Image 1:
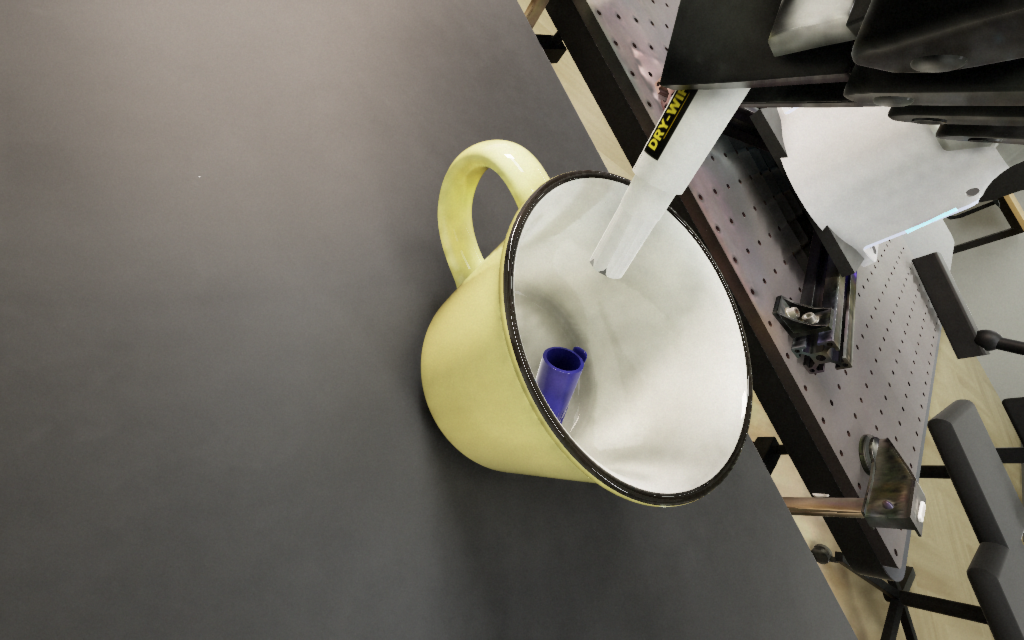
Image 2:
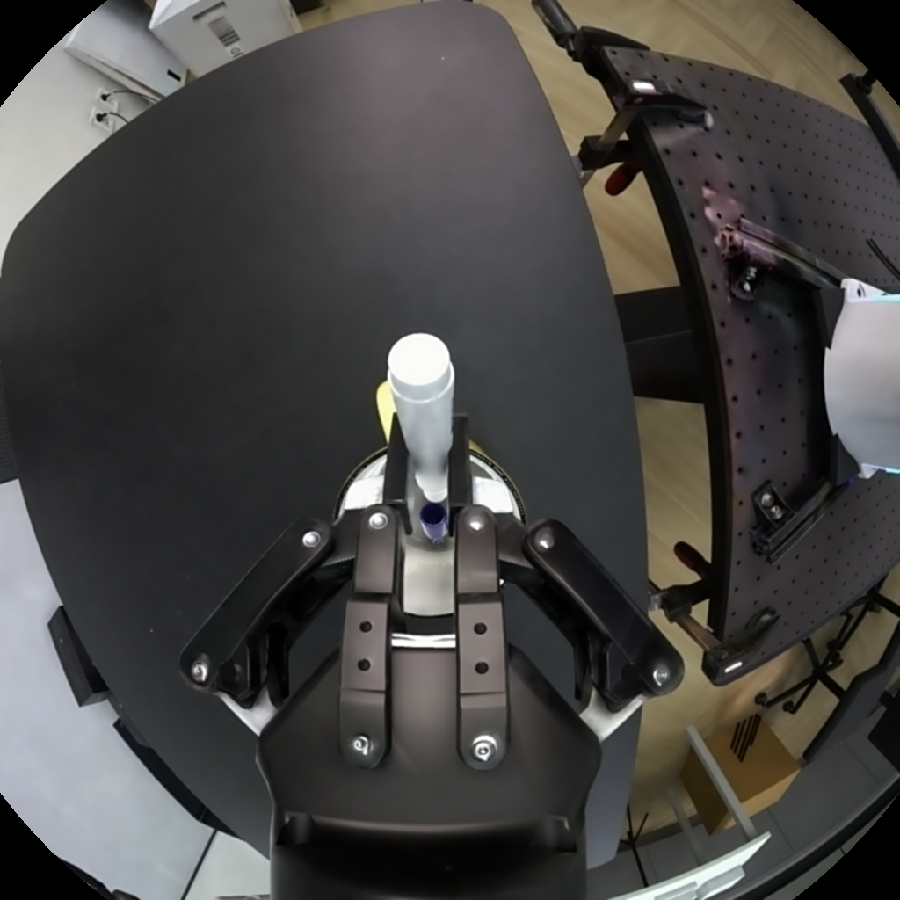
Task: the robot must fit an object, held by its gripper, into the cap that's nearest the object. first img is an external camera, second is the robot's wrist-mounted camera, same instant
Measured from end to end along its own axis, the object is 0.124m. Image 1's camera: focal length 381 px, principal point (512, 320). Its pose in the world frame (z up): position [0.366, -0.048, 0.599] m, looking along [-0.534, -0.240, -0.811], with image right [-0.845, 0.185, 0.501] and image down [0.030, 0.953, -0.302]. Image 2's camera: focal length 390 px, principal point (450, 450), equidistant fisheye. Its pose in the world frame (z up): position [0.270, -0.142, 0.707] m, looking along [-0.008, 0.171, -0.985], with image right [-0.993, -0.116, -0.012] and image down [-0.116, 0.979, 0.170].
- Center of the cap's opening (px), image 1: (563, 359)
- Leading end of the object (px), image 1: (606, 267)
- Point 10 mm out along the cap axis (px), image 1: (570, 337)
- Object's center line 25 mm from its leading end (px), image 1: (647, 197)
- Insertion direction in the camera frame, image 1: [-0.19, 0.83, 0.52]
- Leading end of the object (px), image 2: (435, 490)
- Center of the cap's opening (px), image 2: (433, 514)
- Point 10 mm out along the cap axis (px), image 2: (431, 508)
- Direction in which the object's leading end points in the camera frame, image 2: [-0.01, 0.32, 0.95]
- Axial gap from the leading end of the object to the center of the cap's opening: 38.3 mm
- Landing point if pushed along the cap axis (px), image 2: (439, 516)
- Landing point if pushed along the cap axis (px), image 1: (573, 358)

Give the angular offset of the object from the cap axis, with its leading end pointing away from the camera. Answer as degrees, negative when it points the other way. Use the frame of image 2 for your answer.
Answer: 11.4

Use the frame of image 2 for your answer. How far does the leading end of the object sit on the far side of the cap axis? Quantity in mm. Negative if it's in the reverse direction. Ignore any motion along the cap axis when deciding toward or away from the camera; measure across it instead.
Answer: -2.0

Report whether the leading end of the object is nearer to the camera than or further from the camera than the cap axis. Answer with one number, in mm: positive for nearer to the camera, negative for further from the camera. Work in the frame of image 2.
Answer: 2.0

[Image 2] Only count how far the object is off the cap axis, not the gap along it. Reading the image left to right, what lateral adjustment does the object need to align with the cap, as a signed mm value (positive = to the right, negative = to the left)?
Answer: -3.6 mm

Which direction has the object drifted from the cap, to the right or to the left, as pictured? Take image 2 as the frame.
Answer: It has drifted to the right.

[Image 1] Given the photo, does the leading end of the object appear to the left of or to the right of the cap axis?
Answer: Right

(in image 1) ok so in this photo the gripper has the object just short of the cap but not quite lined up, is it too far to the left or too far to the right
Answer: too far to the right
